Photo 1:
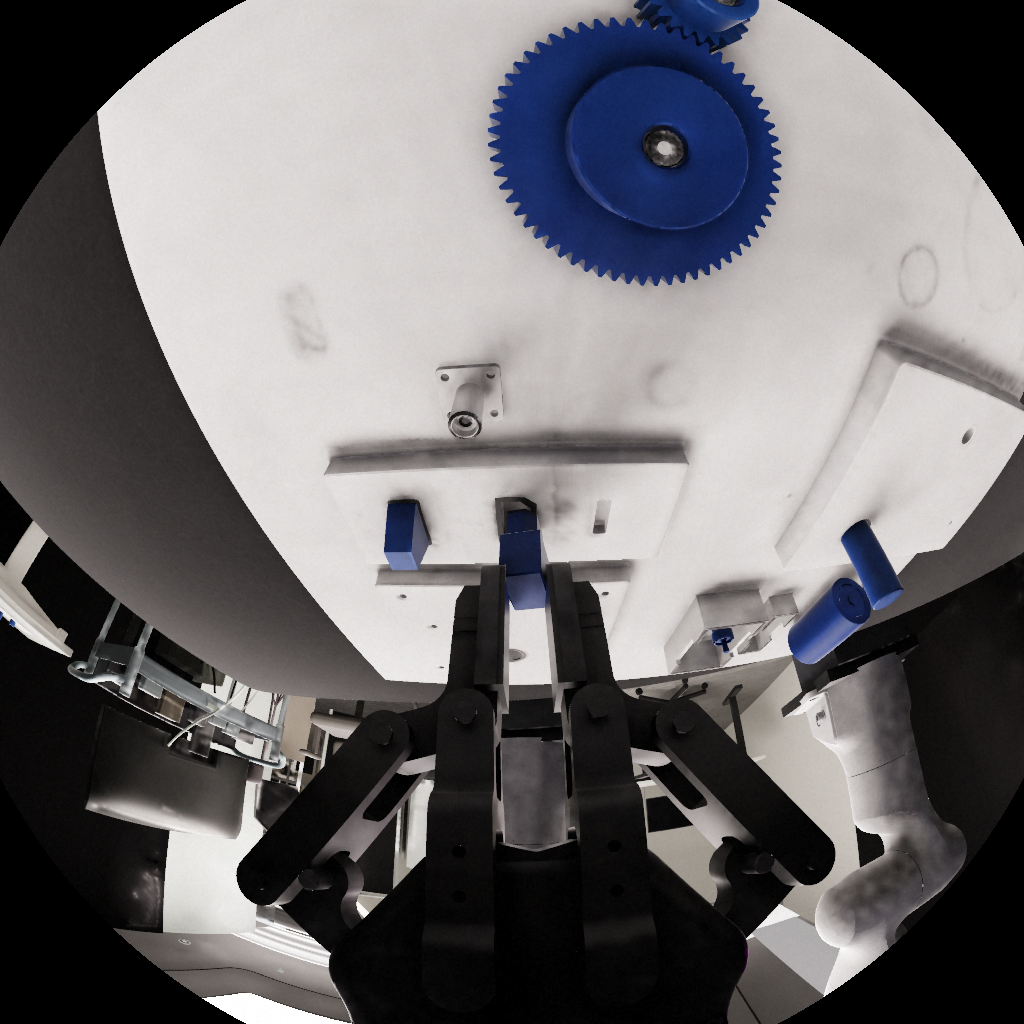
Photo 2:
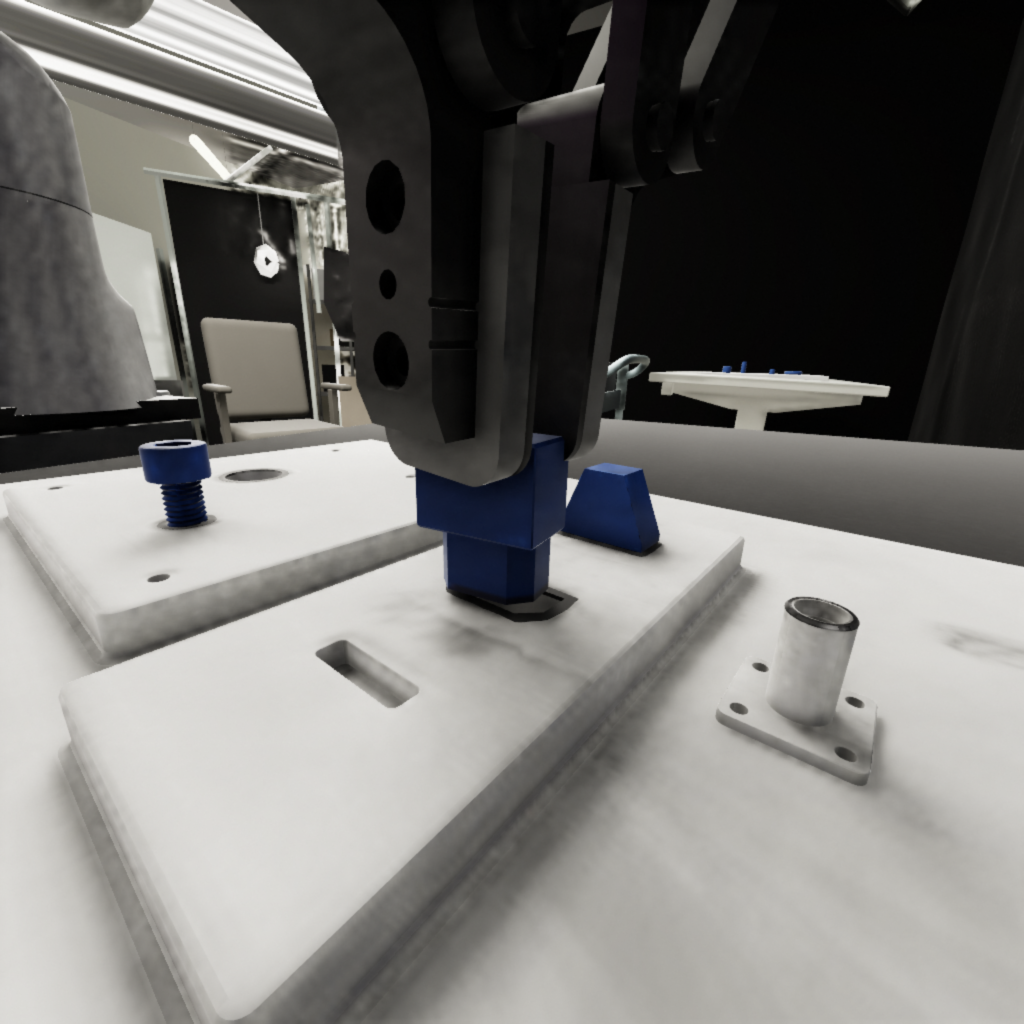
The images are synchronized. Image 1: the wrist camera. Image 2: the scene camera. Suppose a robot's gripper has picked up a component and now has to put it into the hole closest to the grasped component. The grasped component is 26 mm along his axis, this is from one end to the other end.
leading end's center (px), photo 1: (526,526)
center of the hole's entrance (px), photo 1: (516,520)
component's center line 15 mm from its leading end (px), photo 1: (526,563)
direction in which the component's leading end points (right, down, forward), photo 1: [0.02, -0.74, 0.67]
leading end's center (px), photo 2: (490,586)
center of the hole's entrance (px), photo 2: (505,591)
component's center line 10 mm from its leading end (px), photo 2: (490,530)
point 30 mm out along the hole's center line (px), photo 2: (509,417)
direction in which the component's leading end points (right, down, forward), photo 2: [-0.02, 0.96, 0.29]
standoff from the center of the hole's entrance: 2 mm
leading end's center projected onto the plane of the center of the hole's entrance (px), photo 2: (490,597)
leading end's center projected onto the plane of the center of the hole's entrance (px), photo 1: (526,521)

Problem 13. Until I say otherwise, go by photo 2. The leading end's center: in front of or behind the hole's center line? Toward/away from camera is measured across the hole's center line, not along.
in front

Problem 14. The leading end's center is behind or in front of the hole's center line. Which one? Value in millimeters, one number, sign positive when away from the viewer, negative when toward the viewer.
-2

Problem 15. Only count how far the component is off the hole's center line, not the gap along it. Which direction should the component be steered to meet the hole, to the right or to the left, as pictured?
It should be steered to the right.

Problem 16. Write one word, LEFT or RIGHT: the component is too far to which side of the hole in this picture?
LEFT

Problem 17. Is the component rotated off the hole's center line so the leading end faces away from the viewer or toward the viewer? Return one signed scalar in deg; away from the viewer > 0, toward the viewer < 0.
-0.9

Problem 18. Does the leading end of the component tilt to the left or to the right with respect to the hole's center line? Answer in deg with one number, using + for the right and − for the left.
0.2

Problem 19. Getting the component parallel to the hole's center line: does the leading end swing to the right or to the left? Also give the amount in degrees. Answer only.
0.2° left
